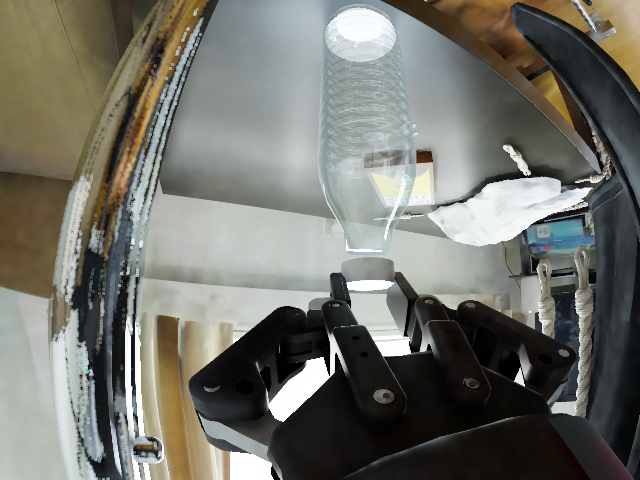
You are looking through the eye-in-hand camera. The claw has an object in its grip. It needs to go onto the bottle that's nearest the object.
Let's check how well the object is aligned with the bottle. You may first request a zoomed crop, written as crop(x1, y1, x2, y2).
crop(300, 190, 400, 290)
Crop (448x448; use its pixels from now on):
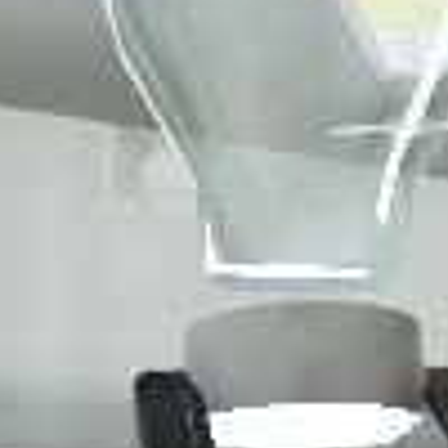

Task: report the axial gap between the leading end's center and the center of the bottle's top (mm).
7.1 mm

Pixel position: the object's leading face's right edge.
(421, 329)

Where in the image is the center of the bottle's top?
(305, 276)

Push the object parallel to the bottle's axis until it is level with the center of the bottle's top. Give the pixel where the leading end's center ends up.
(303, 277)

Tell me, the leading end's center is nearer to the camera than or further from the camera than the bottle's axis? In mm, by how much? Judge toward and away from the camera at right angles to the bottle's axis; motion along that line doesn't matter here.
Can't tell exactly from this view: probably between 2.0 mm nearer and 11.0 mm further. A closer look or another angle would help.

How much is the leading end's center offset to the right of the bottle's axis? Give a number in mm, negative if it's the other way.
-0.4

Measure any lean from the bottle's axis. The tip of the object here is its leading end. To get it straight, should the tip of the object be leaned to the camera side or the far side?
Lean it 7° to the camera side.
